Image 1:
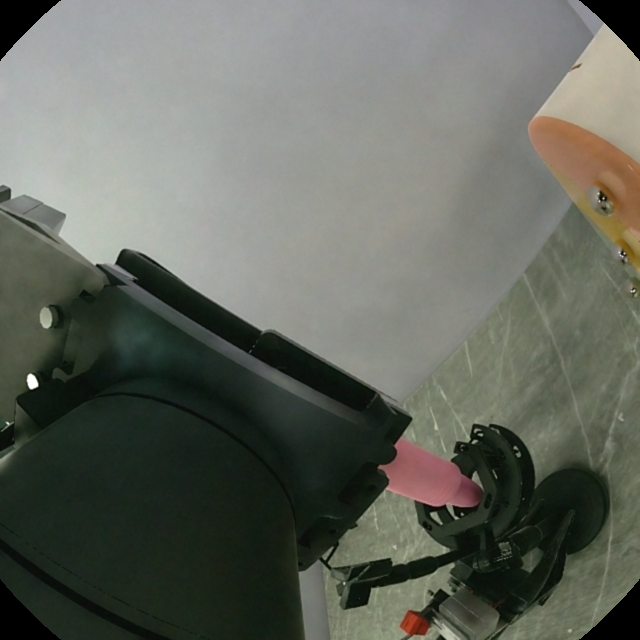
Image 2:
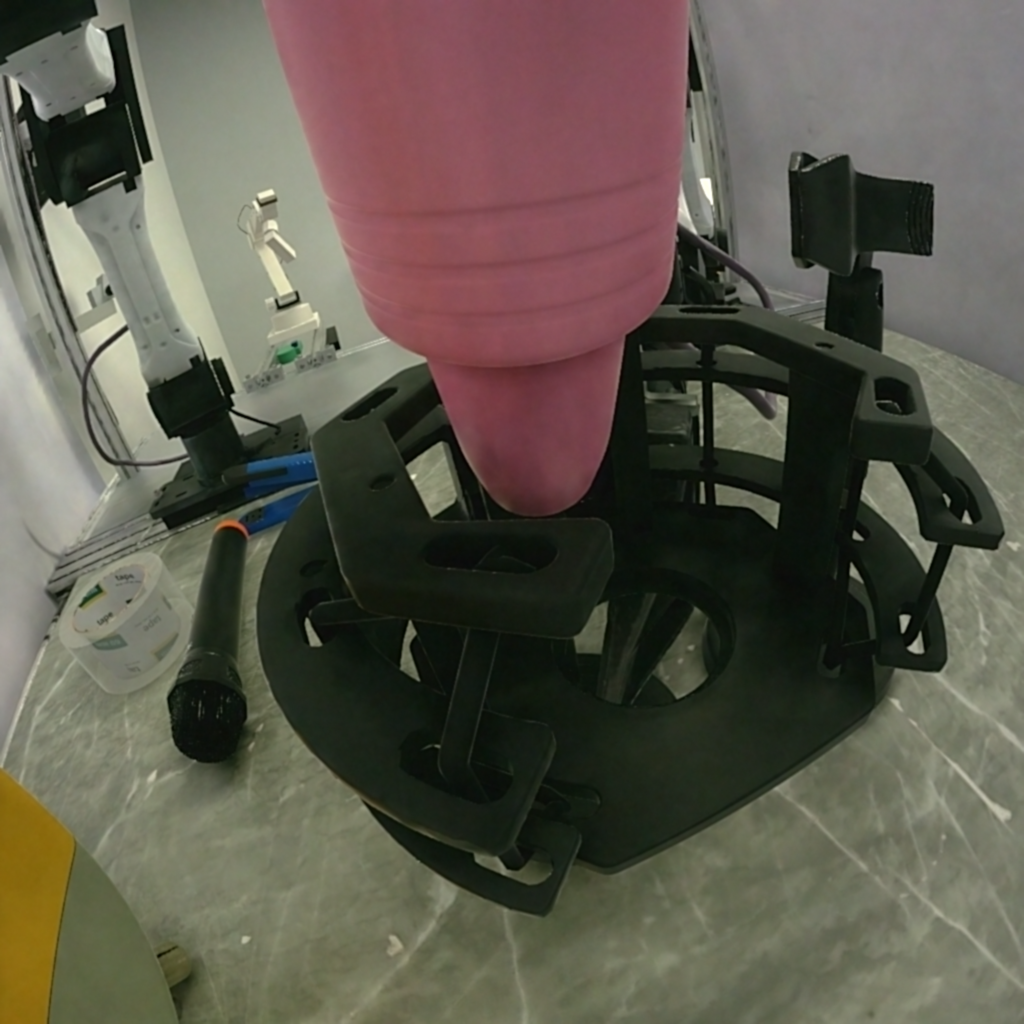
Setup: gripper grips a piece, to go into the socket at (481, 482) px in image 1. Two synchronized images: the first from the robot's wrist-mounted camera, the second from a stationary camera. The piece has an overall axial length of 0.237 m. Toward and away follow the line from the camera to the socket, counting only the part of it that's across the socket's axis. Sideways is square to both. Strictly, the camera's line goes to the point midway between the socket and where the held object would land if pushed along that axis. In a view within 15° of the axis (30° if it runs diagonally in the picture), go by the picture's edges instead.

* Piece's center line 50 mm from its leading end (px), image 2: (499, 141)
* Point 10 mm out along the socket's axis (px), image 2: (640, 585)
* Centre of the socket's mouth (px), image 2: (642, 626)
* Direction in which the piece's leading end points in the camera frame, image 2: [0.11, 0.55, 0.83]

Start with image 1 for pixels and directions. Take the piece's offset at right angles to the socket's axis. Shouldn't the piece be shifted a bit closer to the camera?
No

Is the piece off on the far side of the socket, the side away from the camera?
No
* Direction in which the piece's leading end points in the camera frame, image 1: [0.85, 0.52, 0.06]
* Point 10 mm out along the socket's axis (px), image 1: (474, 484)
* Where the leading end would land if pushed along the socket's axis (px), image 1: (494, 491)

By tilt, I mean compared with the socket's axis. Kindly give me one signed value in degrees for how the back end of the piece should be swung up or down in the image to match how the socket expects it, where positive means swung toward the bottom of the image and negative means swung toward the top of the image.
+21.8°

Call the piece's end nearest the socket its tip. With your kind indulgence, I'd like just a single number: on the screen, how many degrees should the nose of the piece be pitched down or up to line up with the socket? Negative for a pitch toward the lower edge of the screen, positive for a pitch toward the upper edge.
+21.8°
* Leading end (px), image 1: (475, 496)
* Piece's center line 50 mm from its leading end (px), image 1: (429, 478)
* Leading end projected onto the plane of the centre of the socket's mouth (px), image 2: (564, 602)
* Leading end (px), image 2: (539, 475)

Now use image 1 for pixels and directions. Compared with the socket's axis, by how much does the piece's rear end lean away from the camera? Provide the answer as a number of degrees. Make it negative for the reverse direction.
2.2

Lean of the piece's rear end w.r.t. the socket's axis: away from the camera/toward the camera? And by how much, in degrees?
Away, 2.2°
